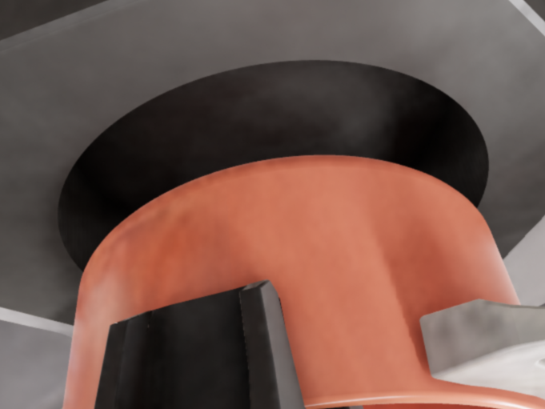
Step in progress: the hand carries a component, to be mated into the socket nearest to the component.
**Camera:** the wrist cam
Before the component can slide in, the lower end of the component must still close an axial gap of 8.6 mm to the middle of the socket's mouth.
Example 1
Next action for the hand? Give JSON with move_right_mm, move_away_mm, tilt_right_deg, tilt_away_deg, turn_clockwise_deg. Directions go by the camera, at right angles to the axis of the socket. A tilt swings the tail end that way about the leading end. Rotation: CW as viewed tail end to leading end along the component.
{"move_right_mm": 0.0, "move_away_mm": -5.8, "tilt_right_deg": 1, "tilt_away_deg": 0, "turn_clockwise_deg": 0}
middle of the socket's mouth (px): [273, 222]
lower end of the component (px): [281, 274]
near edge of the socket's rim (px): [248, 65]
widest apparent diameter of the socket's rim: 434 px
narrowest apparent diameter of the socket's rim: 251 px
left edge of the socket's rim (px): [70, 256]
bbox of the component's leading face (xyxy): [90, 148, 476, 353]
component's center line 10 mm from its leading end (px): [288, 318]
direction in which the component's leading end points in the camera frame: [-0.09, -0.87, 0.48]
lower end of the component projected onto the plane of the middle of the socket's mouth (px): [276, 238]
